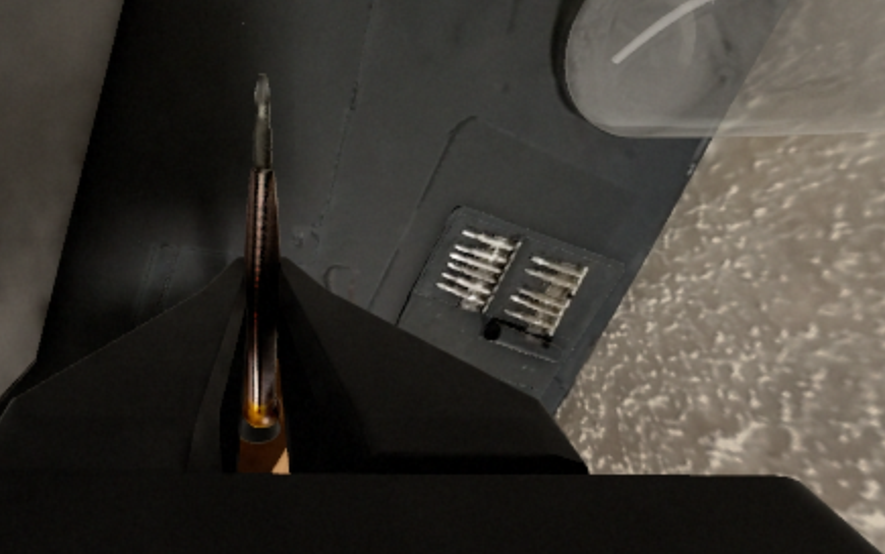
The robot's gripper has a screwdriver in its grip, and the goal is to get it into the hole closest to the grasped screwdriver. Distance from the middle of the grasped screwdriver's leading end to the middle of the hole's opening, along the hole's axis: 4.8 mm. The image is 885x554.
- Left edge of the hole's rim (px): (236, 427)
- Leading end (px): (261, 412)
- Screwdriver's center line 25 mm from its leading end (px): (262, 363)
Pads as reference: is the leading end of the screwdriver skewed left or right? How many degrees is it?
0°
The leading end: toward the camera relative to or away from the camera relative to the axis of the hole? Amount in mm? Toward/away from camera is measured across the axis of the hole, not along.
1.7 mm away
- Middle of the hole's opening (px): (257, 427)
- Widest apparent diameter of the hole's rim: 42 px
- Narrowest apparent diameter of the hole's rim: 27 px
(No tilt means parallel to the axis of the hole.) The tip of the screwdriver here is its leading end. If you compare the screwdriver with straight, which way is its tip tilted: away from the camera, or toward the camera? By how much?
Away from the camera, 19 degrees
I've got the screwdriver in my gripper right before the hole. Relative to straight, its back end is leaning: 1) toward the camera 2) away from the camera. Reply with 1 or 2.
1
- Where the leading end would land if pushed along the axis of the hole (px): (261, 424)
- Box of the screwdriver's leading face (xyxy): [242, 396, 281, 430]
